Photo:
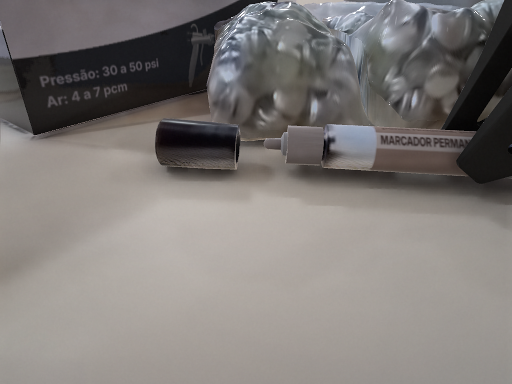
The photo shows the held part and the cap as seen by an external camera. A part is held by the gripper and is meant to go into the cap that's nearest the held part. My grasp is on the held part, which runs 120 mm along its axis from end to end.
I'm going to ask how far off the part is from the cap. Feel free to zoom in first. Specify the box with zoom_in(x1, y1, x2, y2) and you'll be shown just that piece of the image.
zoom_in(190, 50, 340, 200)
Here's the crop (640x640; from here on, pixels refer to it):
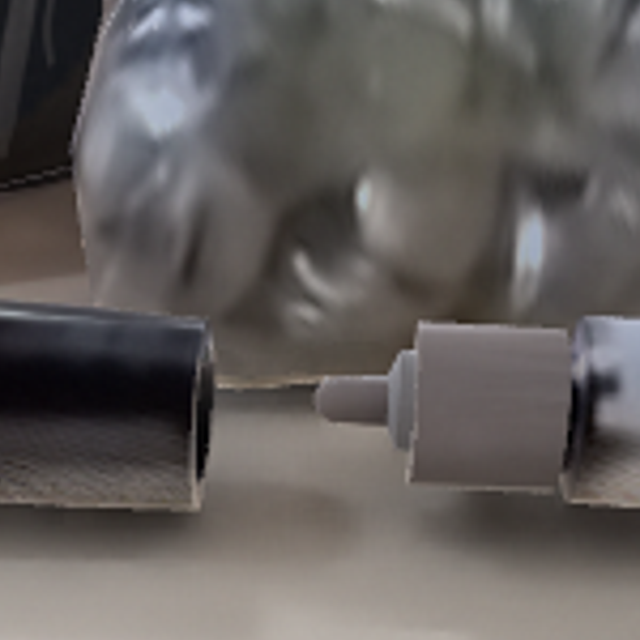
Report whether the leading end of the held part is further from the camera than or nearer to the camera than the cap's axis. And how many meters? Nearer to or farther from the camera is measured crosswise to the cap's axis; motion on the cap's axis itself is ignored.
Unclear from this view: somewhere between 0.0050 m nearer and 0.0110 m further. I'd look again from closer, or from another side.
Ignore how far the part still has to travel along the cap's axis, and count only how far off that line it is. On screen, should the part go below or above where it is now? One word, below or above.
below
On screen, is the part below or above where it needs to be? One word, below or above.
above
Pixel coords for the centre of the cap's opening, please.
(203, 417)
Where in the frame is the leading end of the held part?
(314, 399)
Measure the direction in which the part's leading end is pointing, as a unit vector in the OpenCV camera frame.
[-1.00, -0.06, 0.04]
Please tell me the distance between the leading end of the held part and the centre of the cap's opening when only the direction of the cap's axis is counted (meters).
0.0106
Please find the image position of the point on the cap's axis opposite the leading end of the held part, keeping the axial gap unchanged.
(311, 425)
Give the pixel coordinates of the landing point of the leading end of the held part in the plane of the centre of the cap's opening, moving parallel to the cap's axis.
(205, 391)
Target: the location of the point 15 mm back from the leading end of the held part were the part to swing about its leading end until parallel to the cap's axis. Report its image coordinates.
(468, 410)
